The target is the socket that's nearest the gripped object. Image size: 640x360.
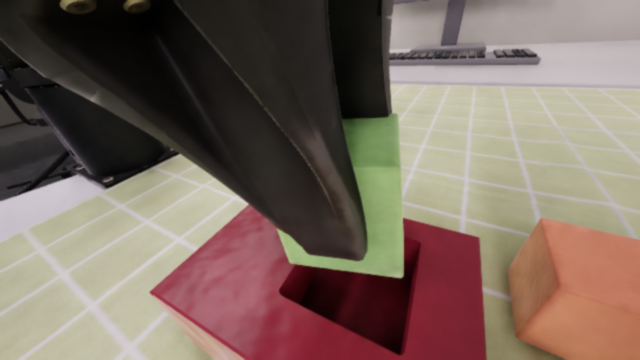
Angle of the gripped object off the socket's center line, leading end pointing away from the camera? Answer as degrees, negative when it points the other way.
-1
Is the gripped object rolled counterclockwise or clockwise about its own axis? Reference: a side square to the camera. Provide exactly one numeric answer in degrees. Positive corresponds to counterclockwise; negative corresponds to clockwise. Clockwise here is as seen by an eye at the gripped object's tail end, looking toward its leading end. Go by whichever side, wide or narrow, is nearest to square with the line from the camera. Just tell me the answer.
-14
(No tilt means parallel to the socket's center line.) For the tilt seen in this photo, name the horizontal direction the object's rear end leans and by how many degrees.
Left, 5°
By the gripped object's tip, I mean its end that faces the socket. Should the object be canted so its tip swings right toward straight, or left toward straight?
Left
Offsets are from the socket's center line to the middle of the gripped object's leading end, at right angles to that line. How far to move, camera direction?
10 mm toward the camera.
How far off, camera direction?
10 mm too far from the camera.
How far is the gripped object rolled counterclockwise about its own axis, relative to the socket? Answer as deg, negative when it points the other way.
12
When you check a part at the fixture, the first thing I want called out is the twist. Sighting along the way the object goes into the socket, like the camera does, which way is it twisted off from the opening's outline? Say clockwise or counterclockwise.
counterclockwise
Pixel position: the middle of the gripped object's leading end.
[349, 227]
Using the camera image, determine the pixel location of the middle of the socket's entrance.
[355, 265]
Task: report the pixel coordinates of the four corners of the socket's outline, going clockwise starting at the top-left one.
[329, 214], [424, 241], [403, 357], [275, 292]
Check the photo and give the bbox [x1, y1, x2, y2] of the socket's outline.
[275, 214, 424, 357]
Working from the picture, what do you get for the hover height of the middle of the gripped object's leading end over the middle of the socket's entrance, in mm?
7 mm
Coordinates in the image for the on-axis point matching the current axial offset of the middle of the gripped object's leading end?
[356, 250]
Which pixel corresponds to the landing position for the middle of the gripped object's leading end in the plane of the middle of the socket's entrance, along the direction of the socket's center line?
[350, 241]
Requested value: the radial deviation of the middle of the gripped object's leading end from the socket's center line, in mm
10 mm
